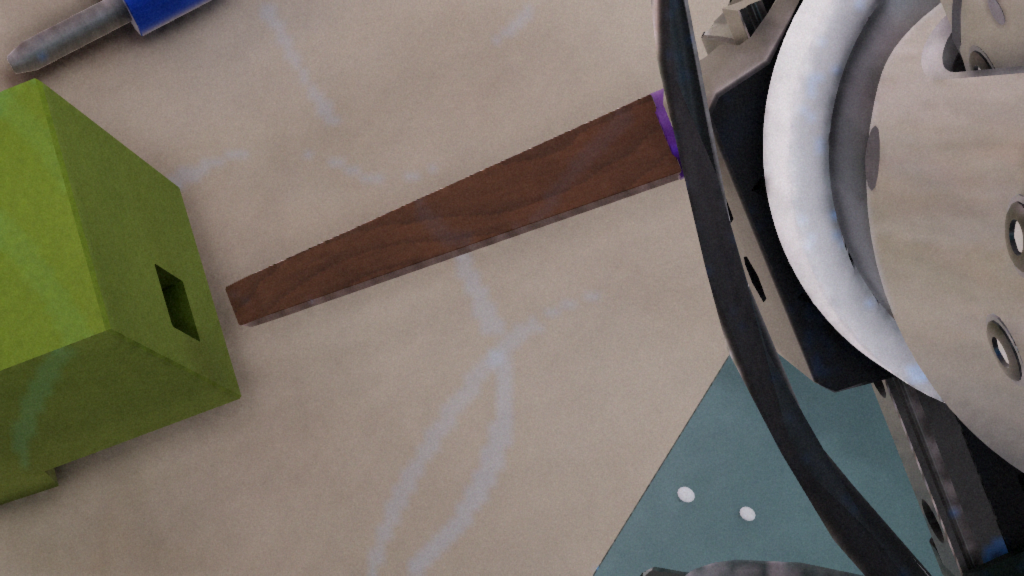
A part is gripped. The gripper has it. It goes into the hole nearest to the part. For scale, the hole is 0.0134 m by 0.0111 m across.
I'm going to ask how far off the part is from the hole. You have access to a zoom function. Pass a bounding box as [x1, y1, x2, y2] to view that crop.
[20, 20, 510, 510]
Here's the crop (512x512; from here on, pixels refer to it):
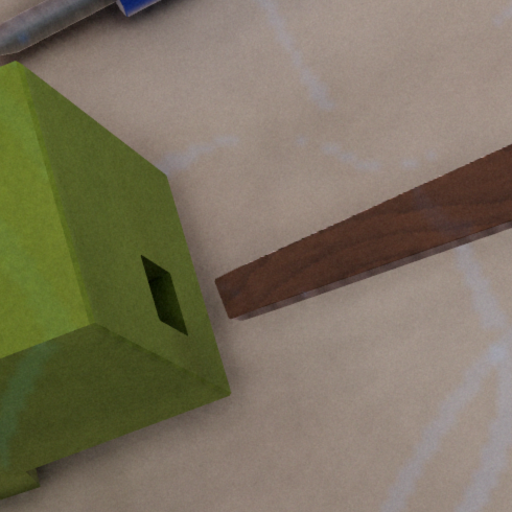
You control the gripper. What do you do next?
Tilt the part's back end 3° to the near side, pivoting on its leading end. Turn it 12° clockwise, as seen from its back end. Shift the part 4 mm toward the top of the picture and 4 mm to the far side. Then push it straight in.
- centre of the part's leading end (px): (227, 300)
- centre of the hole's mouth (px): (164, 295)
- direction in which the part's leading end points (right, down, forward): [-0.93, 0.37, 0.04]
